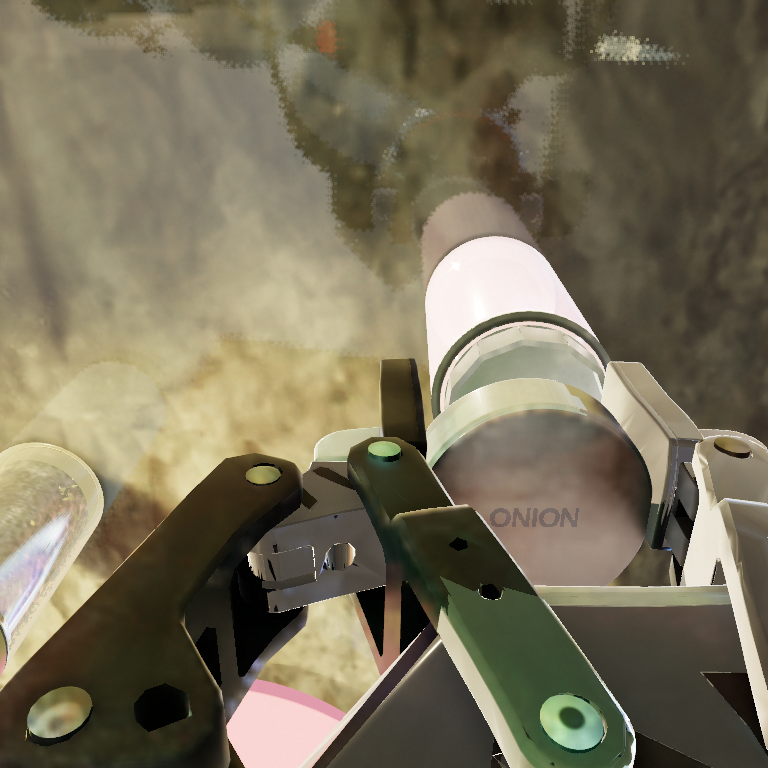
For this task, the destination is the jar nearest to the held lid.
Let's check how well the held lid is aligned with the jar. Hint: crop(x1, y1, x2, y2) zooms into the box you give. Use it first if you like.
crop(320, 180, 760, 620)
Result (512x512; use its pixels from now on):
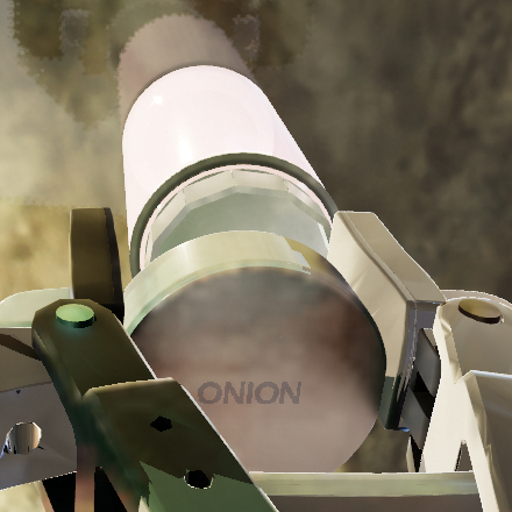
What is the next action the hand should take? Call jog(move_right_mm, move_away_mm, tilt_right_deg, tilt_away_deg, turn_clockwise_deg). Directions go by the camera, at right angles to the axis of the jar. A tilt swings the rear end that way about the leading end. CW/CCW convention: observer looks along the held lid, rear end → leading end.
jog(5.6, 0.4, -4, 0, 0)
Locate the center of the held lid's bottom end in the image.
(232, 351)
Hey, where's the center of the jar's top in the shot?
(244, 277)
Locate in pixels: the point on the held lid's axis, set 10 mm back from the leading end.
(244, 382)
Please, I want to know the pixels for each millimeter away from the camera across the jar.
4.7
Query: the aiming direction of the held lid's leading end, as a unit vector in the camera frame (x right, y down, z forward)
[-0.04, -0.38, 0.93]
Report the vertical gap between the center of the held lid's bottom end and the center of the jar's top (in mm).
25.7 mm
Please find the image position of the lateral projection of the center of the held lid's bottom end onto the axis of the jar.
(266, 344)
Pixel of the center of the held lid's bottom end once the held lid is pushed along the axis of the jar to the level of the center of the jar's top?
(215, 283)
